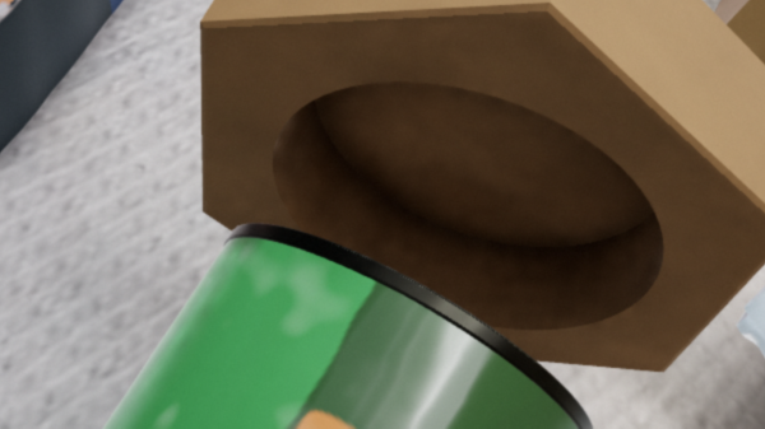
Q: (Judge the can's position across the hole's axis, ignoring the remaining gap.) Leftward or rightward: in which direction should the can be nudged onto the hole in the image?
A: Rightward

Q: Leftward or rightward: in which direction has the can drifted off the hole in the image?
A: Leftward

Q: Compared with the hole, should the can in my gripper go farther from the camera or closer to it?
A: It should go farther from the camera.

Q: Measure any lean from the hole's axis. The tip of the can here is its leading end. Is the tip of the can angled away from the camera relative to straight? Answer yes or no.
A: no

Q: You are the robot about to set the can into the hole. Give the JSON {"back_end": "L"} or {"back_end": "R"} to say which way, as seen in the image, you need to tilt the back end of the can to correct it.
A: {"back_end": "R"}

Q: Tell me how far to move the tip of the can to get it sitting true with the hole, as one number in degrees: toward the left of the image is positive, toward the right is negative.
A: 11°

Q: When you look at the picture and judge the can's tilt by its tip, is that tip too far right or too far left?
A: The tip is too far right.
